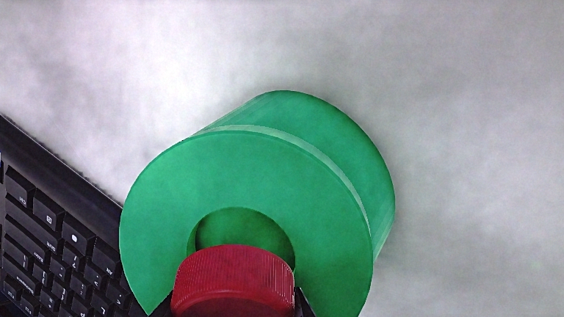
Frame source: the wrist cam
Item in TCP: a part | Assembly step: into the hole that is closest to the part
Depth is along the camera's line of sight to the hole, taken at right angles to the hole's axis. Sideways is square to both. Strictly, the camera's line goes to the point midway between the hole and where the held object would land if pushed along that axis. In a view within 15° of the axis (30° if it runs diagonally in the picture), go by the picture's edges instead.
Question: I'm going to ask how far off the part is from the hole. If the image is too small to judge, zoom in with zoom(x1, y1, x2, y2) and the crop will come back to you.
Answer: zoom(120, 77, 360, 317)
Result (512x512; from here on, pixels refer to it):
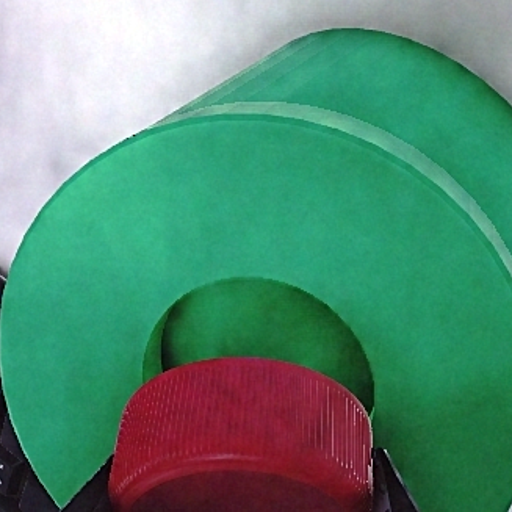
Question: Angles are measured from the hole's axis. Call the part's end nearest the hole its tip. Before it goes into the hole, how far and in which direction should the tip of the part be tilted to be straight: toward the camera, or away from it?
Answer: 20° away from the camera
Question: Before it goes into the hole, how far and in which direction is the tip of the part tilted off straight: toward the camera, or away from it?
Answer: 20° toward the camera
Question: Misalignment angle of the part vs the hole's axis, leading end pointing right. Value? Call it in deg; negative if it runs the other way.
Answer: -19
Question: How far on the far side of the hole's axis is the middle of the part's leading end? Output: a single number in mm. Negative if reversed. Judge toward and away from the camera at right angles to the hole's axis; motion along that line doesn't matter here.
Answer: -2.5
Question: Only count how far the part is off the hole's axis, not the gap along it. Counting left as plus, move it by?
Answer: 1.7 mm
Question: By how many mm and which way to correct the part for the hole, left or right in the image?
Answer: 1.7 mm left
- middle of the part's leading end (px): (247, 435)
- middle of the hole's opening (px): (256, 388)
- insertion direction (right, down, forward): [0.15, -0.24, 0.96]
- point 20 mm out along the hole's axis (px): (214, 470)
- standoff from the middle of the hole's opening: 14.4 mm
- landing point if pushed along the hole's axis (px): (274, 380)
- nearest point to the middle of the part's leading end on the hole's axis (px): (227, 444)
